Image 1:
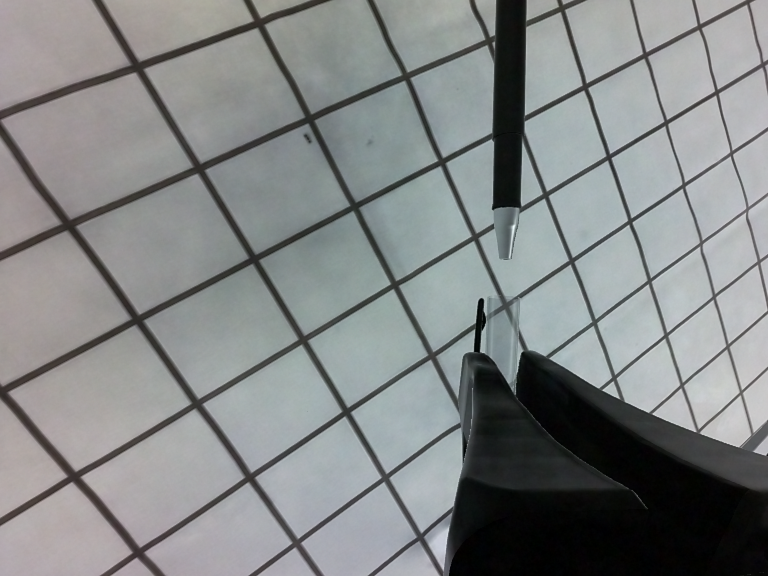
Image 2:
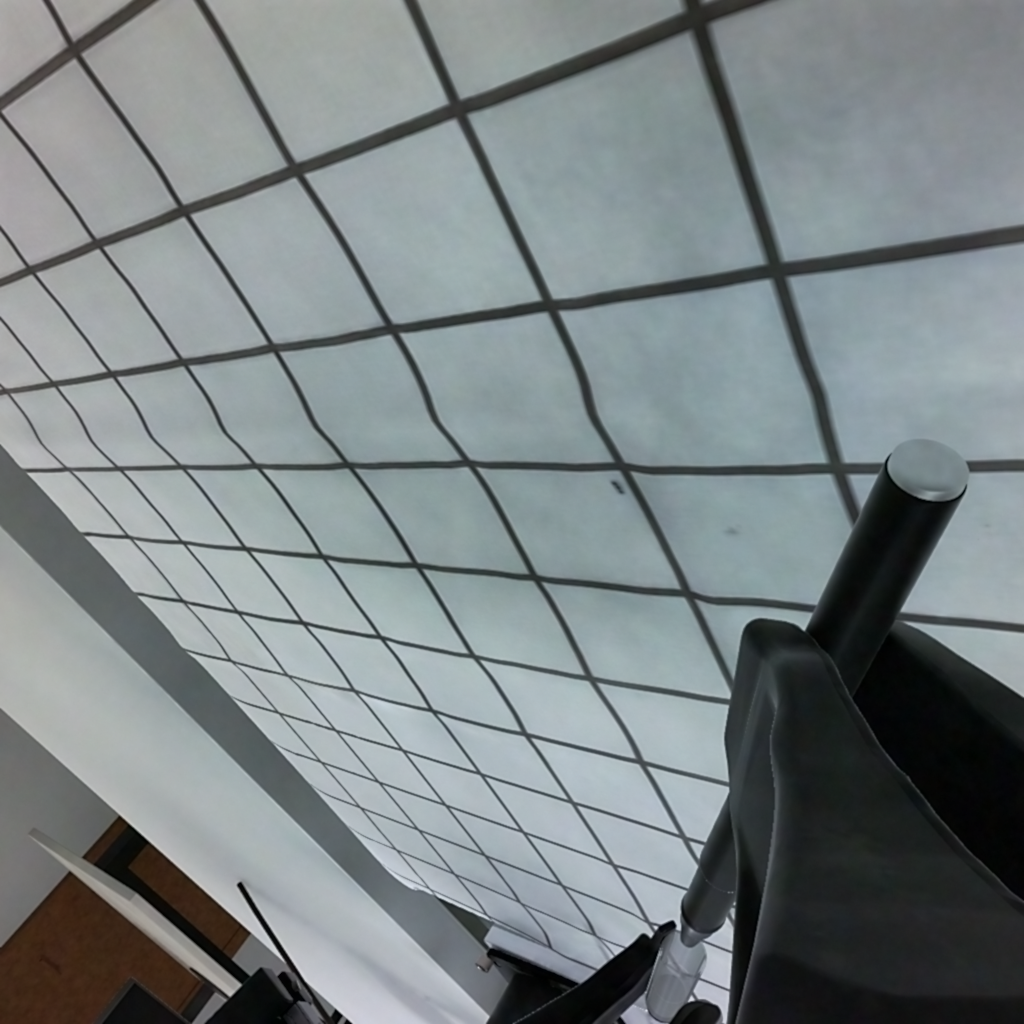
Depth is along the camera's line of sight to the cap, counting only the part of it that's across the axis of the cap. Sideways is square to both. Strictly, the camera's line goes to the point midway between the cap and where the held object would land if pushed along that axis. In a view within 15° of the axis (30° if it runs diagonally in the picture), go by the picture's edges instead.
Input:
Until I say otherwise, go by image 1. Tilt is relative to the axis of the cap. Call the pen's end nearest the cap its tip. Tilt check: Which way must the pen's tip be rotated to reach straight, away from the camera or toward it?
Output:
The tip must be rotated 4° away from the camera.
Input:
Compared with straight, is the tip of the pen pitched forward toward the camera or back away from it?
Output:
The tip is pitched forward toward the camera.
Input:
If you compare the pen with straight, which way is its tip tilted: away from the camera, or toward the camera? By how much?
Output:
Toward the camera, 4 degrees
